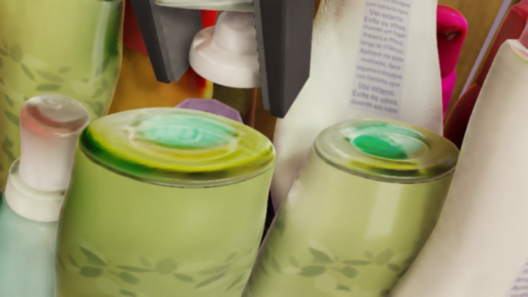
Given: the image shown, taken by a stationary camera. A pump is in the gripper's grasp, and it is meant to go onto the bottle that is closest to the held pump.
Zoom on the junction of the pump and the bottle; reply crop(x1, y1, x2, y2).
crop(120, 0, 330, 210)
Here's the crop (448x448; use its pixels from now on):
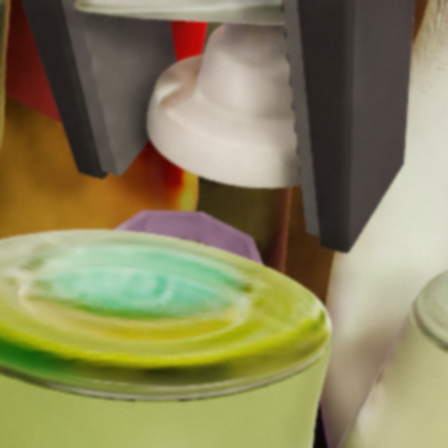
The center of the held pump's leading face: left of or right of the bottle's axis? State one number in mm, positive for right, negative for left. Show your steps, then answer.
Bottom at (247, 138), bottle at (186, 254)
Gap along the axis ≈ 22.7 mm
Pushed straight on, it lands at (221, 258)
Its miss has a component of 34.9 px right
Scale that way ≈ 6.22 px/mm
Offset = 34.9 / 6.22 = 5.6 mm
Answer: 5.6
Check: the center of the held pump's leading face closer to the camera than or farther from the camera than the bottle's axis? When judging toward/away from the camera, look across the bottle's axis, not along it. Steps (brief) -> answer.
Bottom at (247, 138), bottle at (186, 254)
Gap along the axis ≈ 22.7 mm
Pushed straight on, it lands at (221, 258)
Its miss has a component of 3.7 px farther from the camera
Scale that way ≈ 3.54 px/mm
Offset = 3.7 / 3.54 = 1.0 mm
Answer: Farther
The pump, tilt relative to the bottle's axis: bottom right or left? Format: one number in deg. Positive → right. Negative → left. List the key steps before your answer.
Bottom at (247, 138)
20 mm back along its center line: (261, 18)
If it were straight, that would be at (273, 21)
The difference has a component of 11.7 px left
At about 6.92 px/mm, that's 11.7 / 6.92 = 1.7 mm
Its rear end leans asin(1.7 / 20) = 5° that way, so its bottom points right
Answer: 5
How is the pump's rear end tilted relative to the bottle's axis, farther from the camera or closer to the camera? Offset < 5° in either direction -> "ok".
ok
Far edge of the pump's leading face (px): (256, 91)
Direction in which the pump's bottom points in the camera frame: [-0.12, 0.80, 0.59]
